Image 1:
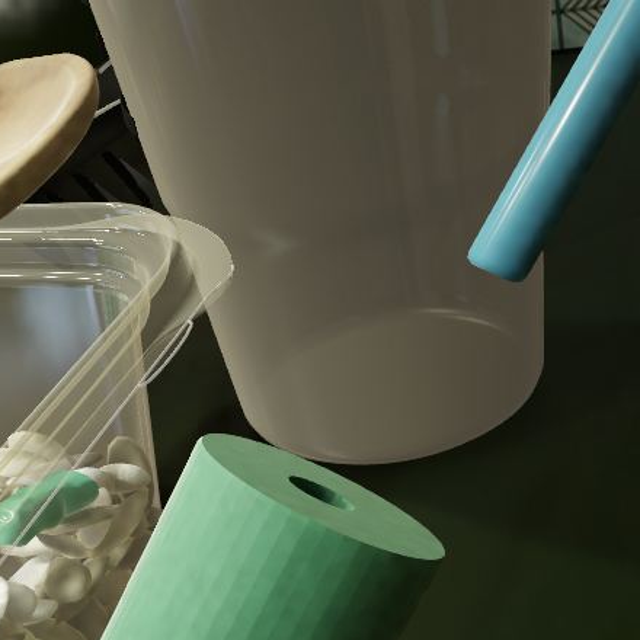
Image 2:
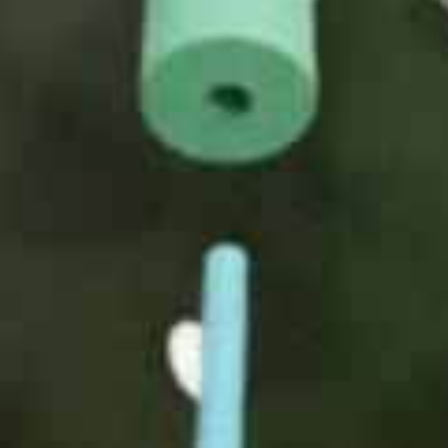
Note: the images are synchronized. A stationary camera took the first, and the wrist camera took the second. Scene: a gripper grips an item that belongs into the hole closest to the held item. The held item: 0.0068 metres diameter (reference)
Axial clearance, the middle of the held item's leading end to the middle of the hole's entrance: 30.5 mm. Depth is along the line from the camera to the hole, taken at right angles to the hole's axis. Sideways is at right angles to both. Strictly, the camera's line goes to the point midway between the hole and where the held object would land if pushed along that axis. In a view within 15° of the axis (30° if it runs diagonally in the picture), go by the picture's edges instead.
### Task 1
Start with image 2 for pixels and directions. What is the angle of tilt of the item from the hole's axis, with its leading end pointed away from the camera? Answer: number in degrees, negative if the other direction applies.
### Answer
-1

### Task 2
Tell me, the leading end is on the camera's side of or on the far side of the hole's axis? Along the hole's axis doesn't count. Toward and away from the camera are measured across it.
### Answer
Far side

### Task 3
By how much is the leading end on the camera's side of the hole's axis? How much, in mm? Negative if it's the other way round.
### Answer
-6.1
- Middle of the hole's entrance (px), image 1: [321, 492]
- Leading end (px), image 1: [492, 273]
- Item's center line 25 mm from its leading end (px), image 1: [614, 60]
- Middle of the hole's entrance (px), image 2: [228, 102]
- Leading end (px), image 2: [226, 255]
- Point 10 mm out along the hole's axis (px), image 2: [227, 142]
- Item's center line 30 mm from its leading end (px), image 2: [220, 405]
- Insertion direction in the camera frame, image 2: [0.02, -0.77, 0.63]
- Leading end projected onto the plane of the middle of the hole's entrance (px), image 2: [227, 127]
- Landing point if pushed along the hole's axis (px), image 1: [365, 508]

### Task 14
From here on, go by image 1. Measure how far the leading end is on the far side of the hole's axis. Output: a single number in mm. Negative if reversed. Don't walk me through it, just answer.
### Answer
+3.2

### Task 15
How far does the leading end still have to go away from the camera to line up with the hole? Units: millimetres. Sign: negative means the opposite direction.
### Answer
-3.2
